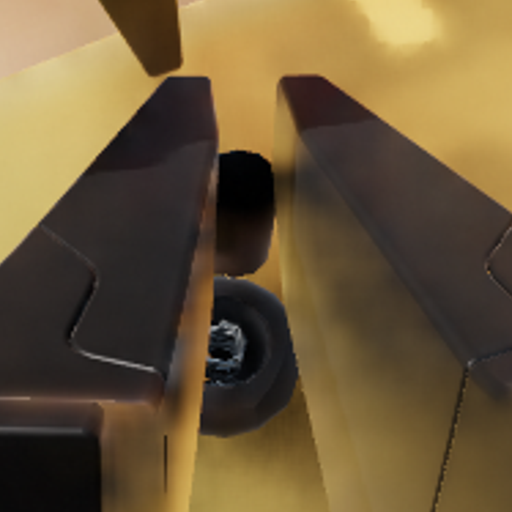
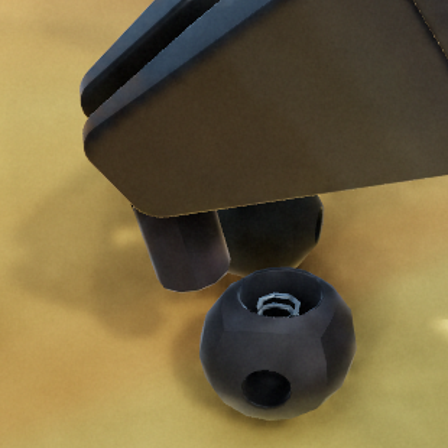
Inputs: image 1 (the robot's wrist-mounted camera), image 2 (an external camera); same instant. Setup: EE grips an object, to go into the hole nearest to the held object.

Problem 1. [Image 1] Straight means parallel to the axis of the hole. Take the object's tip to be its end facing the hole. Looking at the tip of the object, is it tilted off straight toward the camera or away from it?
Toward
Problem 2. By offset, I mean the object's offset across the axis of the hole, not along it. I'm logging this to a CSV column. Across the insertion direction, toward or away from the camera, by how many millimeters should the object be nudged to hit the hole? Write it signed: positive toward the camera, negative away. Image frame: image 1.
9.2
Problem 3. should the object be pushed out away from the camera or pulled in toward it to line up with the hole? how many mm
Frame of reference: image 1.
pulled in toward the camera, 9.2 mm
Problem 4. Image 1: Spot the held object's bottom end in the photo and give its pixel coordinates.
(232, 248)
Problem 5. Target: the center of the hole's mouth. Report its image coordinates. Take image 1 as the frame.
(224, 341)
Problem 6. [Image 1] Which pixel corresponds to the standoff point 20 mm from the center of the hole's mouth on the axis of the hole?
(233, 287)
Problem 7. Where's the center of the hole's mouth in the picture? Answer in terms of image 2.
(281, 292)
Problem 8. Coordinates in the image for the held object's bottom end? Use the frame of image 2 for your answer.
(195, 272)
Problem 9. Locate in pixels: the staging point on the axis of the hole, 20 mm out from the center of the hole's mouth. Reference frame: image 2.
(286, 139)
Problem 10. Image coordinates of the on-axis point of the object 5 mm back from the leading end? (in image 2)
(183, 236)
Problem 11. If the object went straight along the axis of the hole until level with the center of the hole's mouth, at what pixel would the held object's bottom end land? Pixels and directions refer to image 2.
(196, 297)
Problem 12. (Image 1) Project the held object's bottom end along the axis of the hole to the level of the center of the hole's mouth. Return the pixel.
(231, 257)
